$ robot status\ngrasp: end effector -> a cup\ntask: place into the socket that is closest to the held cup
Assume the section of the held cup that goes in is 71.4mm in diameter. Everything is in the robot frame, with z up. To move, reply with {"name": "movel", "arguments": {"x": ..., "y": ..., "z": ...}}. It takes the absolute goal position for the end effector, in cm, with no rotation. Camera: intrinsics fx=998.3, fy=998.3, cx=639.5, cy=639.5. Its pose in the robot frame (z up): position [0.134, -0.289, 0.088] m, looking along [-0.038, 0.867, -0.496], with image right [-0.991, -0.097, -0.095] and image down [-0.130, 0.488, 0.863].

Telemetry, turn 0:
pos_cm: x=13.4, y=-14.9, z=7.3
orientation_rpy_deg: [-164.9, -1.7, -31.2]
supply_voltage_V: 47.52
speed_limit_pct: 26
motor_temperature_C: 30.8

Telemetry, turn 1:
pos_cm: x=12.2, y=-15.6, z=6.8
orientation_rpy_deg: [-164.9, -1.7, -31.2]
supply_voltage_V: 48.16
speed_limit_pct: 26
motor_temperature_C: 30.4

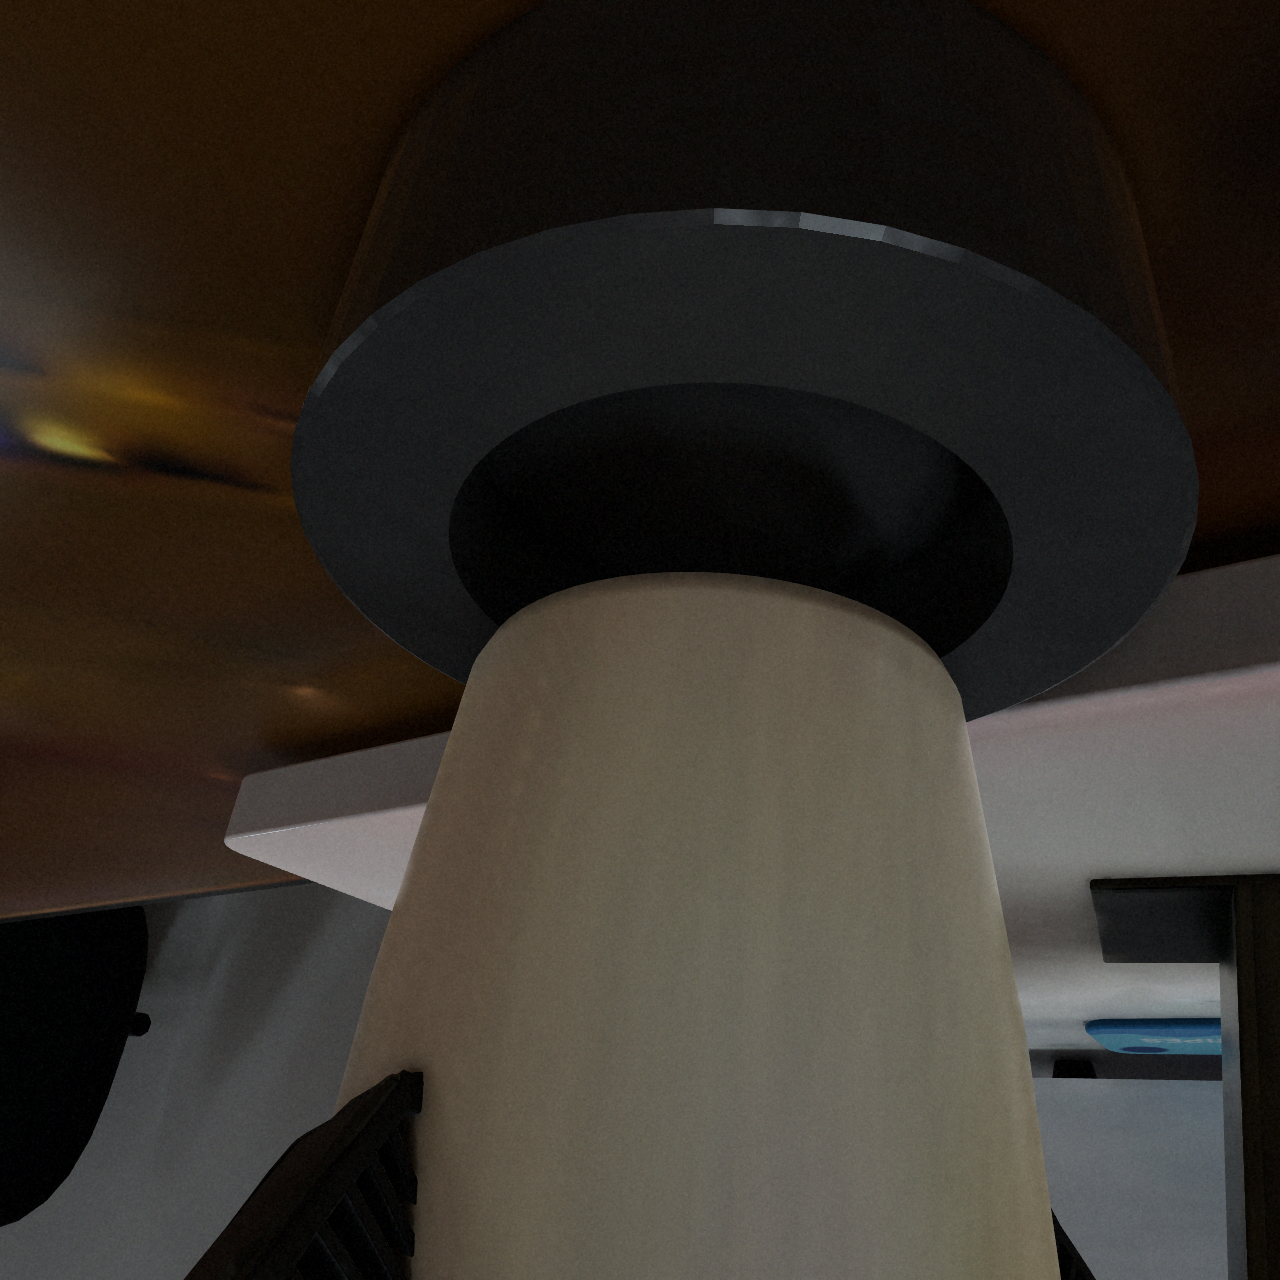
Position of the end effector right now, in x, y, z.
x=12.2, y=-15.6, z=6.8

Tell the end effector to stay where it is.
{"name": "movel", "arguments": {"x": 12.2, "y": -15.6, "z": 6.8}}

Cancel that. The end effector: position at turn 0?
x=13.4, y=-14.9, z=7.3
